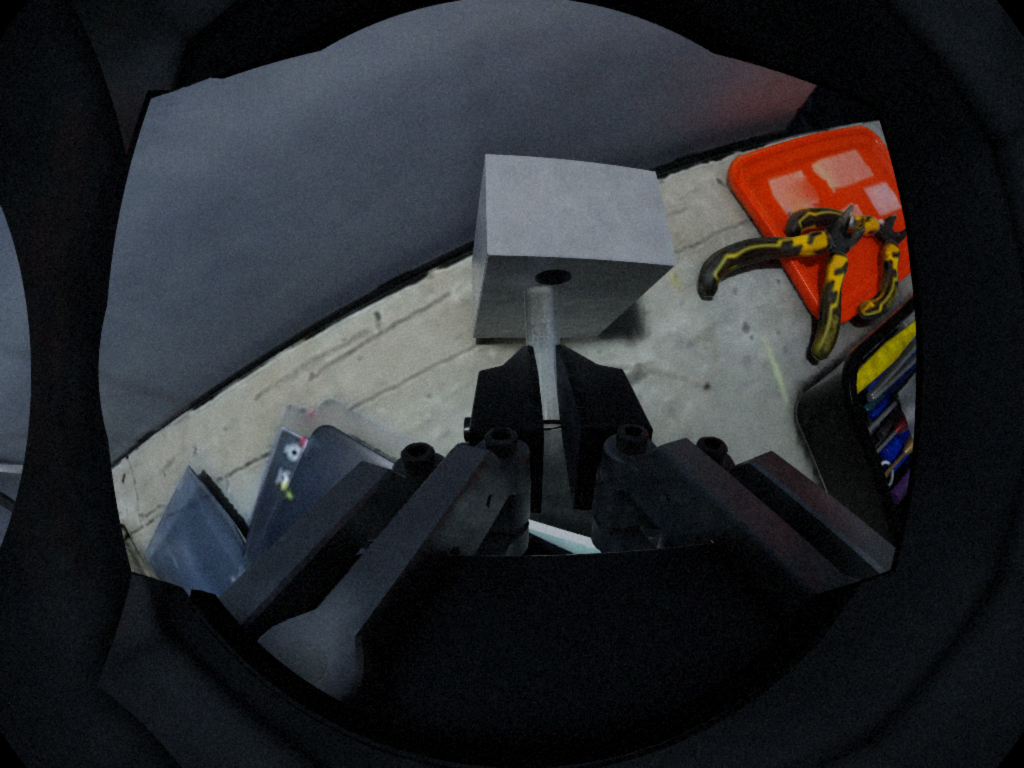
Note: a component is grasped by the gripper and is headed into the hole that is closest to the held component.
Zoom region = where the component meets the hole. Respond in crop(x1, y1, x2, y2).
crop(410, 250, 620, 460)
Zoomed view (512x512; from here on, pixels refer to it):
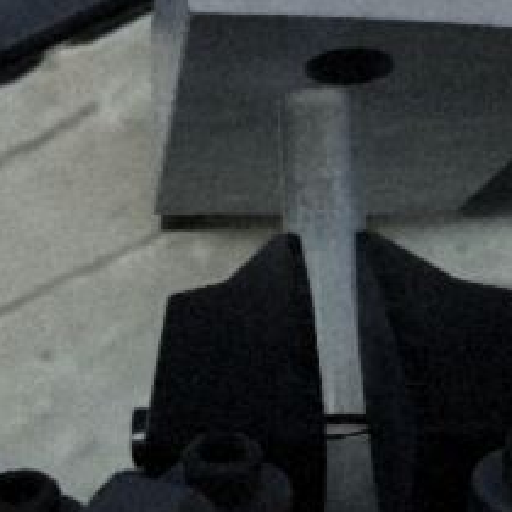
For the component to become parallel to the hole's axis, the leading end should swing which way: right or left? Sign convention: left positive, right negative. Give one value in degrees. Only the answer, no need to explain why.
0
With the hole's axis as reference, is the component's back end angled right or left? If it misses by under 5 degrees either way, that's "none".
none
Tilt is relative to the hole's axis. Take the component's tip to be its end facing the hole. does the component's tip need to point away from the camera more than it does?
no
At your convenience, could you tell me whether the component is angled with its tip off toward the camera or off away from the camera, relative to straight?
Away
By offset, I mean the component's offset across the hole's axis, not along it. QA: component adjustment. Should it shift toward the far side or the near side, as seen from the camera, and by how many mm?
Near side, 8.0 mm
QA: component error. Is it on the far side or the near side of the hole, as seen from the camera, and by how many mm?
Far side, 8.0 mm
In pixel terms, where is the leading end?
(317, 101)
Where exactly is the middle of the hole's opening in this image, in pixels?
(349, 67)
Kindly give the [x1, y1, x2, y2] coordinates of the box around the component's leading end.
[276, 81, 357, 120]
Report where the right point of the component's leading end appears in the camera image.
(357, 99)
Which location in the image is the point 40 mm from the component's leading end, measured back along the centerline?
(333, 397)
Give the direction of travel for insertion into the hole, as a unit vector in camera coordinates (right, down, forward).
[-0.04, -0.98, 0.18]
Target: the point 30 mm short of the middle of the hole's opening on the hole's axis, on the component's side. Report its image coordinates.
(367, 299)
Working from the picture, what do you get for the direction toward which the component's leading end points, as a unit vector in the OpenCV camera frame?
[-0.03, -0.96, 0.28]
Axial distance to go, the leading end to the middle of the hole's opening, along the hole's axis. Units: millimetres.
1.1 mm
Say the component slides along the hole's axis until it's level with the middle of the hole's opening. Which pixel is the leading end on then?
(316, 94)
